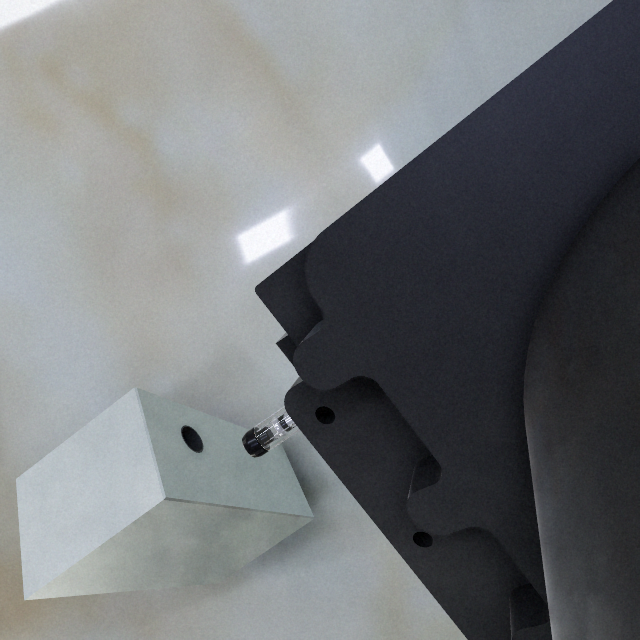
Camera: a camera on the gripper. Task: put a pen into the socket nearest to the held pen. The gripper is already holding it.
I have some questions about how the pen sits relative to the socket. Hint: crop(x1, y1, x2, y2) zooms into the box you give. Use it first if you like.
crop(120, 390, 310, 580)
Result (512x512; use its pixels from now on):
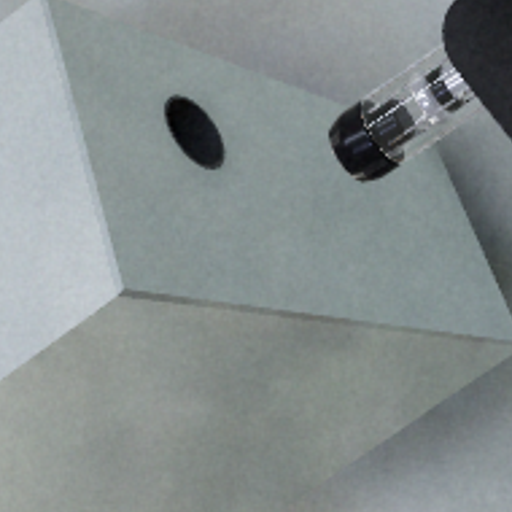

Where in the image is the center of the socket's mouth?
(195, 132)

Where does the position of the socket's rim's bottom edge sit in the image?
(217, 164)

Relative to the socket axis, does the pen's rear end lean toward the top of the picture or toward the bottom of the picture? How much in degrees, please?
Down, 2°

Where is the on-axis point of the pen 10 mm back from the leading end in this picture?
(418, 106)

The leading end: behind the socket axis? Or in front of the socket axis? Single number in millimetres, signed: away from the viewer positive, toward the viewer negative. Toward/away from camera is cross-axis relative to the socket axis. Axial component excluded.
-5.9

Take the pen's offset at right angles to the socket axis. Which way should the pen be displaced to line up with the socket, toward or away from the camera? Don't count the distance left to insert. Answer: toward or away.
away

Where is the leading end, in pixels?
(347, 154)

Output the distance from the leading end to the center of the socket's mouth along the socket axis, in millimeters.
16.7 mm

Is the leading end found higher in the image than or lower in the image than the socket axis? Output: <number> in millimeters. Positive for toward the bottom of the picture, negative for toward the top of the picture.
12.5

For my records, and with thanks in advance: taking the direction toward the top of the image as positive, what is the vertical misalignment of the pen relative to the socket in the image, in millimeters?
-12.5 mm

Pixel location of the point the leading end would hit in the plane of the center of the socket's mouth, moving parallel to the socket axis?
(234, 235)

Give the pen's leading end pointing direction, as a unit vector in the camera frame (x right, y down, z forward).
[-0.81, 0.57, 0.11]

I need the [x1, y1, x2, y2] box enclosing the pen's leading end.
[324, 122, 369, 187]

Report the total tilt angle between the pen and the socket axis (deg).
2°
